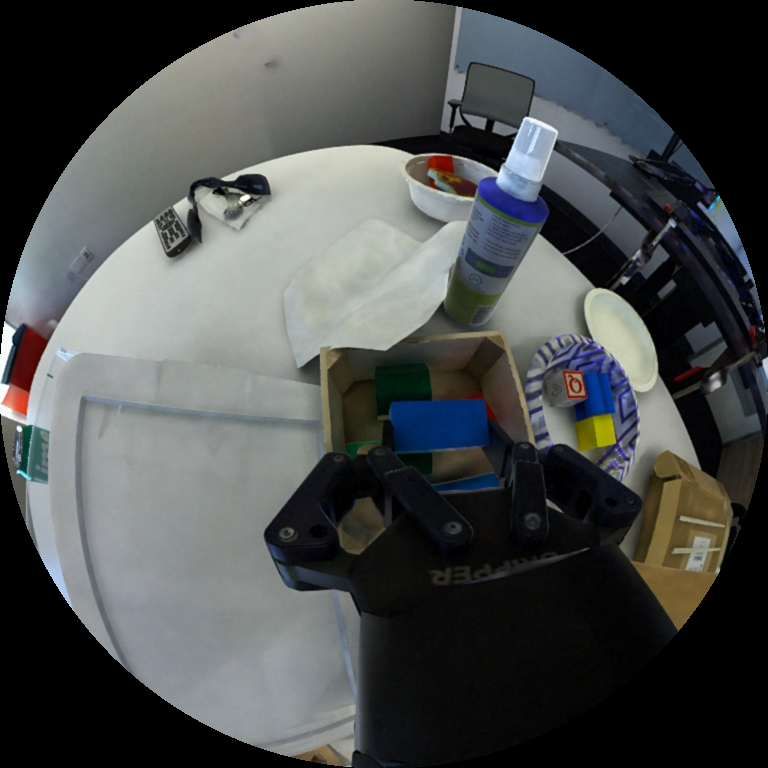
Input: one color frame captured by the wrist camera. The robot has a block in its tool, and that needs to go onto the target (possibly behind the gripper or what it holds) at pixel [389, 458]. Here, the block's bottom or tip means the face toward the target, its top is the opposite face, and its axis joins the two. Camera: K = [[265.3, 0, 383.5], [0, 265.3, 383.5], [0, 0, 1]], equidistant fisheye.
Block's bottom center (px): (432, 431)
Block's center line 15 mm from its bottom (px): (436, 427)
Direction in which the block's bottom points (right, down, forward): [-0.03, 0.32, 0.95]
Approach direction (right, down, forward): [-0.01, 0.34, 0.94]

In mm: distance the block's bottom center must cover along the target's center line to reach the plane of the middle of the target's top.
Unclear from nearly end-on: roughly 0 to 14 mm. A look from the side would settle it.
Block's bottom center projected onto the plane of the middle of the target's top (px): (431, 431)

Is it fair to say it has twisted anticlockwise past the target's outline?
No

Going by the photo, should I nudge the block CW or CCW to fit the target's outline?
Nudge it 3.0° CCW.

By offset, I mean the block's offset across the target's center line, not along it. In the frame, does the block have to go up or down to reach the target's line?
It has to go down in the frame.

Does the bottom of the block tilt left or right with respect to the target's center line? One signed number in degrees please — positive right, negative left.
-1.0

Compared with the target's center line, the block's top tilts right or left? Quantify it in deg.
1.0° right
